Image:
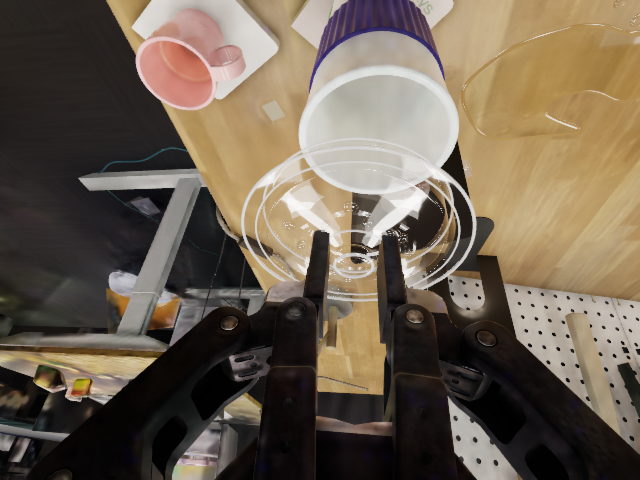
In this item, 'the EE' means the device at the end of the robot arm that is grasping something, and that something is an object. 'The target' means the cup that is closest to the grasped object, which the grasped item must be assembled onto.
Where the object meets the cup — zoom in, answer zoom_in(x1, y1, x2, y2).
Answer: zoom_in(160, 0, 550, 390)
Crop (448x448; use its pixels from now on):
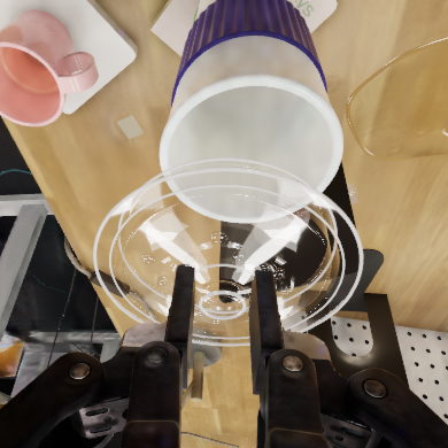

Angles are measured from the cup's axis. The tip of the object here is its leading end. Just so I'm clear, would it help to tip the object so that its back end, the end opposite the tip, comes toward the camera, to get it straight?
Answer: No

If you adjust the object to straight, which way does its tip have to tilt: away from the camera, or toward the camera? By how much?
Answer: Toward the camera, 5.3 degrees

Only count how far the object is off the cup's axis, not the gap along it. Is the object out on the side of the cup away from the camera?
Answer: No

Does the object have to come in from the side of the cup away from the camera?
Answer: No
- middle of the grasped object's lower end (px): (224, 248)
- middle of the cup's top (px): (248, 163)
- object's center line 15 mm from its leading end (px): (223, 278)
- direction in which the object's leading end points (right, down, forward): [0.09, -0.76, 0.64]
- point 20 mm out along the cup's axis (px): (249, 191)
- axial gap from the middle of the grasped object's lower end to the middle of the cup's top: 66 mm
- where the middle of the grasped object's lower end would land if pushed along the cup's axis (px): (226, 140)
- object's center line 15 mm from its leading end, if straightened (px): (223, 281)
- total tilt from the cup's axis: 5.3 degrees
